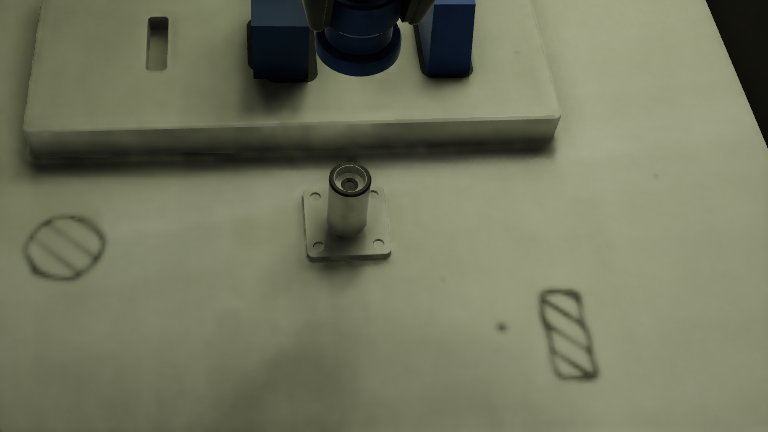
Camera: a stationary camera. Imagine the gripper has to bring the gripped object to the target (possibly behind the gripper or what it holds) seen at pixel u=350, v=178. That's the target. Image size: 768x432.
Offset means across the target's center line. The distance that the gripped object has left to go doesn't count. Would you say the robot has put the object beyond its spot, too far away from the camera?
Yes

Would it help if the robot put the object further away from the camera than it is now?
No

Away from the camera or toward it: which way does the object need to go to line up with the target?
toward

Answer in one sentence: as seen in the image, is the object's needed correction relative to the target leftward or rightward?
Its needed correction is rightward.

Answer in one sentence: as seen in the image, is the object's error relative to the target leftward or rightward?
Its error is leftward.
